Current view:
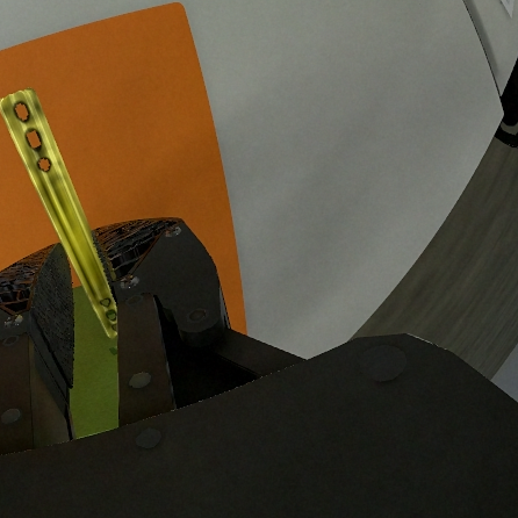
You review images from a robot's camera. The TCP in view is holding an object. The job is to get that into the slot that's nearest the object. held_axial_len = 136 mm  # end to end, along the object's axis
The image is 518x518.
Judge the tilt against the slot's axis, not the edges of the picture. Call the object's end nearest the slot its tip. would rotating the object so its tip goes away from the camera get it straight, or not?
no

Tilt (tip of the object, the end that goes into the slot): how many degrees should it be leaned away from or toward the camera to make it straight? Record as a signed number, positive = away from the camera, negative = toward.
-15°

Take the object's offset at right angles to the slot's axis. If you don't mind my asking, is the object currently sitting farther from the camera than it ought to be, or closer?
farther

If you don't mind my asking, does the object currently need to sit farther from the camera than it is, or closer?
closer

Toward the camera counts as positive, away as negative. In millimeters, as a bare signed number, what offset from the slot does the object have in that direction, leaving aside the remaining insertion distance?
-2.5
